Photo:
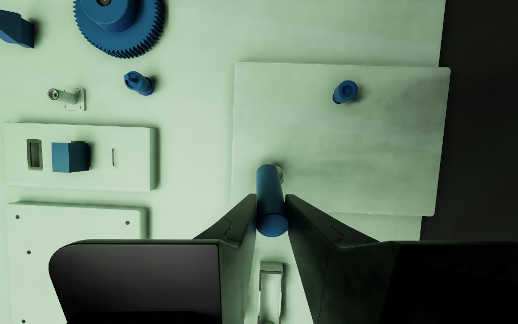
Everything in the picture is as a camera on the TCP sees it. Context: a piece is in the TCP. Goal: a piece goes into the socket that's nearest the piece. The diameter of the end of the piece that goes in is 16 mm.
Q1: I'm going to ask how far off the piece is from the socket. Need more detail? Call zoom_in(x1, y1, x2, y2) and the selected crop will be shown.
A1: zoom_in(200, 120, 310, 230)
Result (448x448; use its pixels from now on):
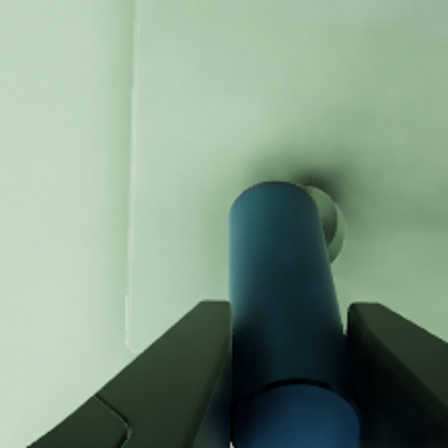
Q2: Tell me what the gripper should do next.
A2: Swing the piece's rear end 2° left and 22° up in the image, pivoting on its leading end. Shift the piece 4 mm right and 3 mm down in the image. Then push it straight in.
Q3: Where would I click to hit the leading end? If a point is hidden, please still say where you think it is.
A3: (273, 220)
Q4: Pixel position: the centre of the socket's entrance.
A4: (298, 230)
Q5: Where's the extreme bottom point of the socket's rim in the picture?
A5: (297, 277)
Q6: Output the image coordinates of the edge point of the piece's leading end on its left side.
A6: (227, 220)
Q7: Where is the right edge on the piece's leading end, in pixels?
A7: (319, 219)
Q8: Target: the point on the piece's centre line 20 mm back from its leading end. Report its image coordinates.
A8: (280, 287)
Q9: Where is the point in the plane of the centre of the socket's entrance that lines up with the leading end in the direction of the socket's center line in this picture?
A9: (273, 216)
